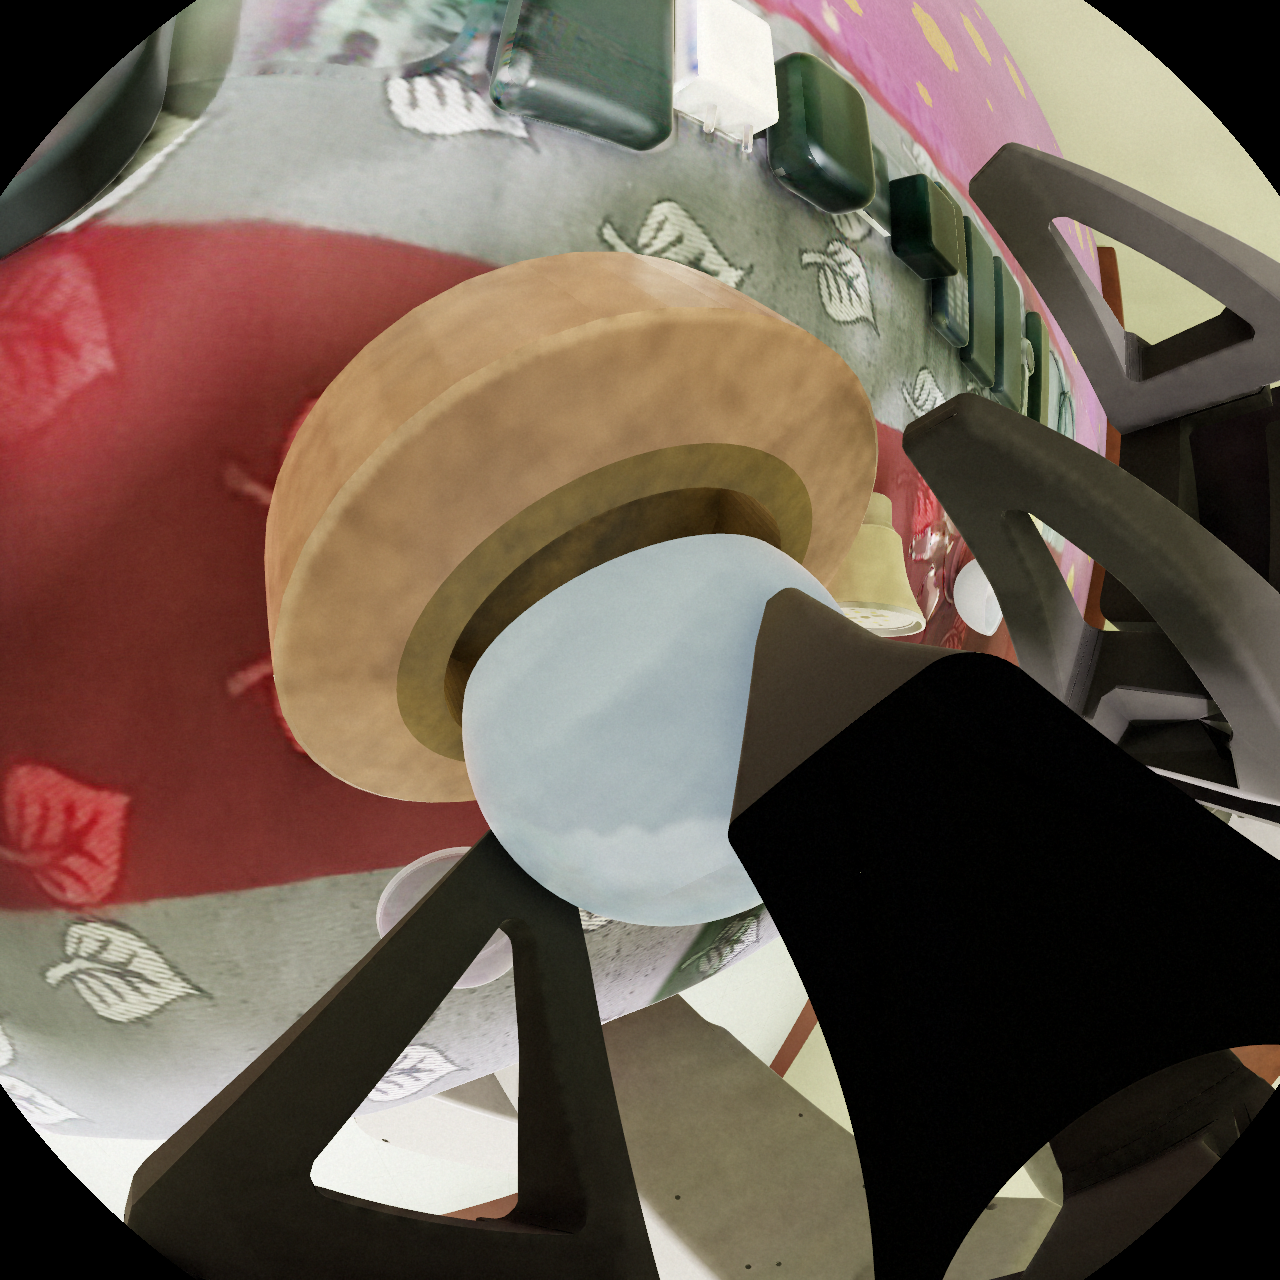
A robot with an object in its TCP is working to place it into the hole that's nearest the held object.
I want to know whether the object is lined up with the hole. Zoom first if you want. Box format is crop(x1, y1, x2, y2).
crop(260, 370, 980, 1090)
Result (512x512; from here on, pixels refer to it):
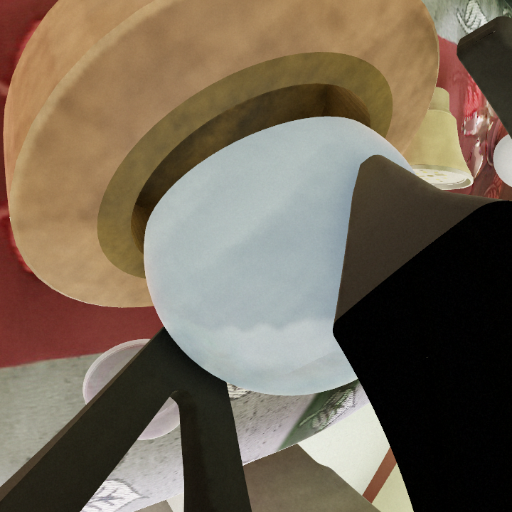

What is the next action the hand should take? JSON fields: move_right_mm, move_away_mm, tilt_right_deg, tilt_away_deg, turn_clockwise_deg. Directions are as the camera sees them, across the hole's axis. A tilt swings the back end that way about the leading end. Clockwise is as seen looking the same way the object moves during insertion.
{"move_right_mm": 0.4, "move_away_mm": 0.4, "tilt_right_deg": 5, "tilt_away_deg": -1, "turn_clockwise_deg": 0}

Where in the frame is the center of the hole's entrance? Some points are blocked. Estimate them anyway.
(261,190)

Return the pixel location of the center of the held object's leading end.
(268,204)

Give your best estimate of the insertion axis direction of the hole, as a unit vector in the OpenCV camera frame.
[-0.48, -0.74, 0.46]

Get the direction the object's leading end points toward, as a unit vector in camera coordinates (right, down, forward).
[-0.41, -0.80, 0.45]

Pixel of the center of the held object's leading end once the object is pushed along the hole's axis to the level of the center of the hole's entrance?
(259,191)

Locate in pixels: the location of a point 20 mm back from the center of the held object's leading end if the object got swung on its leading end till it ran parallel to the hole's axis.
(314,278)

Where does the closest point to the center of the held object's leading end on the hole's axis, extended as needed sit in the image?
(270,204)
